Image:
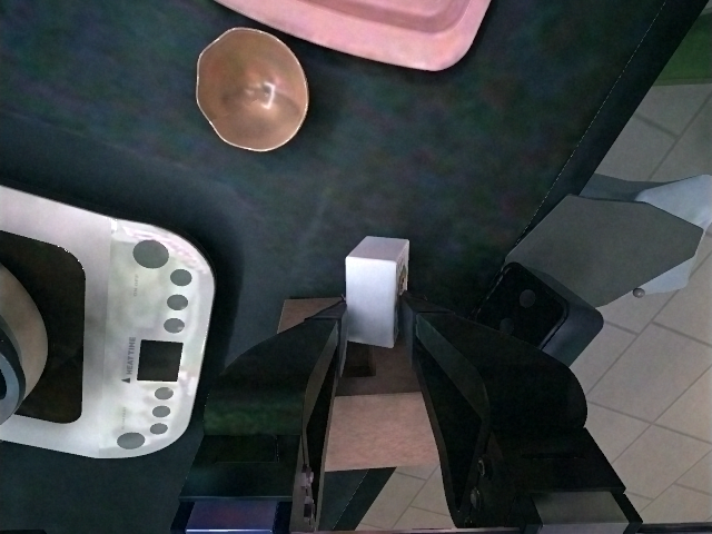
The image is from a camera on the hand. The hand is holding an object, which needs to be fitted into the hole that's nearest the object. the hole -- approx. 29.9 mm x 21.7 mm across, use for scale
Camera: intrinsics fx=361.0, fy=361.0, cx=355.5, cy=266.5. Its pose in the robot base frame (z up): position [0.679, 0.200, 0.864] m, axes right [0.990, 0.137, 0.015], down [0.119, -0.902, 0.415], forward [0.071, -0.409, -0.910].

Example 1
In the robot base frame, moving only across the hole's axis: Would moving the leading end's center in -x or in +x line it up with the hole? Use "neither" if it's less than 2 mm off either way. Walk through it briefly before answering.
Move right ≈ -12.3 mm, along [0.99, 0.15, 0.03]
Move away from the camera ≈ -2.9 mm, along [0.03, 0.00, -1.00]
x: -12.3 × 0.99 + -2.9 × 0.03 = -12.3 mm
Answer: -x
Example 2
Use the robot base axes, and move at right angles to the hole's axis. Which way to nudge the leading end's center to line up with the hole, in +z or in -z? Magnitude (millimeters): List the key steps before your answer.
Move right ≈ -12.3 mm, along [0.99, 0.15, 0.03]
Move away from the camera ≈ -2.9 mm, along [0.03, 0.00, -1.00]
z: -12.3 × 0.03 + -2.9 × -1.0 = 2.5 mm
Answer: +z, 2.5 mm
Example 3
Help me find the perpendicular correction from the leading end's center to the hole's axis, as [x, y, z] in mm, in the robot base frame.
[-12.2, -1.9, 2.5]
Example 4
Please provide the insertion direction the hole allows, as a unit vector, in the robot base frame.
[0.15, -0.99, 0.00]
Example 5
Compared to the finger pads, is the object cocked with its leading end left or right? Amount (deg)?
0°
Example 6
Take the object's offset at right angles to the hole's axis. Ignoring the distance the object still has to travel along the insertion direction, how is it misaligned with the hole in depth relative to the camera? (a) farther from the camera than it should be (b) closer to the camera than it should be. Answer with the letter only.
a
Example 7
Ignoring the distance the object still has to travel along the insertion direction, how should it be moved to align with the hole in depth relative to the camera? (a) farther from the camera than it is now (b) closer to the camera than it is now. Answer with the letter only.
b
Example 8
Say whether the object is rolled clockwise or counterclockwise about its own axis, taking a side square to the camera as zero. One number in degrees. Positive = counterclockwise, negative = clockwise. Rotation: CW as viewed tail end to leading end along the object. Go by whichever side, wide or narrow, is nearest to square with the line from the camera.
-13
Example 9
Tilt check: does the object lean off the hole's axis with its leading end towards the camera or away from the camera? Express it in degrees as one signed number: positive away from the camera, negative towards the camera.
-3
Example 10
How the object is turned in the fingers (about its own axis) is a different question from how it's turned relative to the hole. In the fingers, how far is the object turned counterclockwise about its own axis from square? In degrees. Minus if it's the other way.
-18
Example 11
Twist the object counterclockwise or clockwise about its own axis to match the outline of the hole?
counterclockwise
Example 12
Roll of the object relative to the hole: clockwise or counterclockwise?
clockwise
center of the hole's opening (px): (349, 354)
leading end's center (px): (377, 327)
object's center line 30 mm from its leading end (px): (379, 262)
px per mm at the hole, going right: 2.3
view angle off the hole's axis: 52°
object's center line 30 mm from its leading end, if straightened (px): (378, 264)
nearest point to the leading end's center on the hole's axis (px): (349, 331)
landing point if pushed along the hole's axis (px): (377, 350)
